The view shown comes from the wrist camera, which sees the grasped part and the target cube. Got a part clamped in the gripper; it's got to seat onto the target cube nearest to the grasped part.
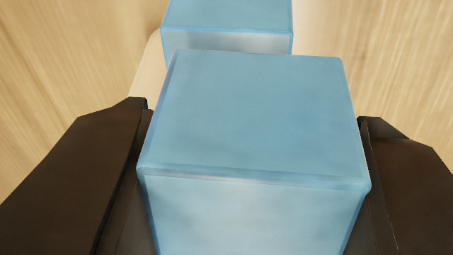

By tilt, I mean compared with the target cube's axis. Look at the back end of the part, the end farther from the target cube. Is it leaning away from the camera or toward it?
Toward it
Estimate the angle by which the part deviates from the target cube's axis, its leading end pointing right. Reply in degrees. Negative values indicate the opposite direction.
-1
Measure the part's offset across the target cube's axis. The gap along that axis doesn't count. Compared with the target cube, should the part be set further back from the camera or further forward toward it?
Further back
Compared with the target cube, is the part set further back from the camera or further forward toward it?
Further forward
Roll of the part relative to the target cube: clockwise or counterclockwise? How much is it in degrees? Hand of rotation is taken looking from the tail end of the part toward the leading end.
1 degree clockwise
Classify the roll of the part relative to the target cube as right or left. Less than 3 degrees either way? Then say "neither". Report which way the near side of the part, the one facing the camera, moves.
neither
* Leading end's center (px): (252, 116)
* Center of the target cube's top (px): (227, 83)
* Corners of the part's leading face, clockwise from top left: (173, 45), (343, 54), (315, 171), (183, 162)
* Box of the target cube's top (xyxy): [157, 26, 295, 128]
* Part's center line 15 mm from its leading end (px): (249, 172)
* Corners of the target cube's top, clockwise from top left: (157, 26), (295, 31), (284, 128), (174, 122)
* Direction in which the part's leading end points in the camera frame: [0.08, -0.68, 0.73]
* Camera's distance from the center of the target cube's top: 9.3 cm
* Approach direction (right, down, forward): [0.10, -0.74, 0.67]
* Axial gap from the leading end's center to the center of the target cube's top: 13.1 mm
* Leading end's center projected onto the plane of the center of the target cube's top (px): (255, 73)
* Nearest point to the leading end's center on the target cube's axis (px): (221, 125)
